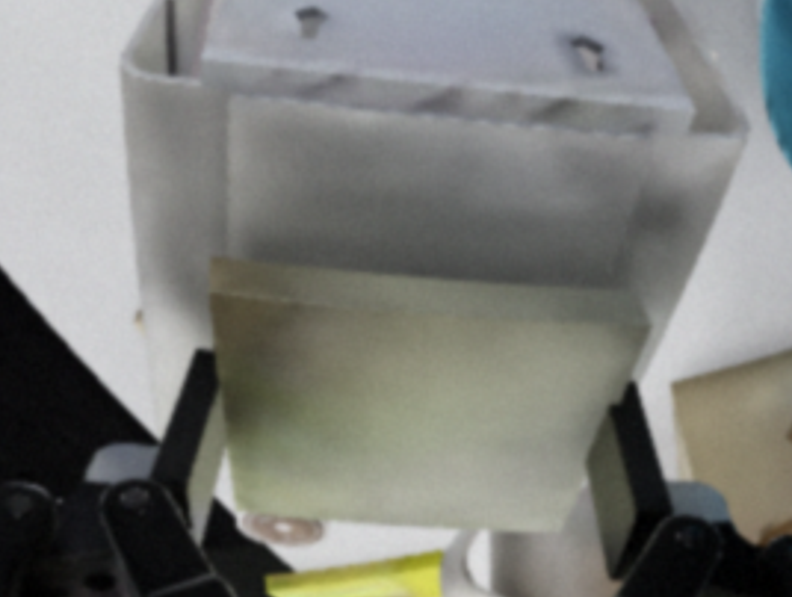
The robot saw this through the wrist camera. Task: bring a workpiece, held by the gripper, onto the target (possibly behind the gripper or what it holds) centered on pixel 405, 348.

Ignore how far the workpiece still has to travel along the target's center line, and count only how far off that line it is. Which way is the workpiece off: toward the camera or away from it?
Away from the camera, 13.0 mm.
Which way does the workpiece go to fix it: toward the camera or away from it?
Toward the camera, 13.0 mm.
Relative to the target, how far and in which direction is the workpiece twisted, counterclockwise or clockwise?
It's twisted 2° counterclockwise.
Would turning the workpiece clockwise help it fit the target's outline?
Yes.
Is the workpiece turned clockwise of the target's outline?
No.
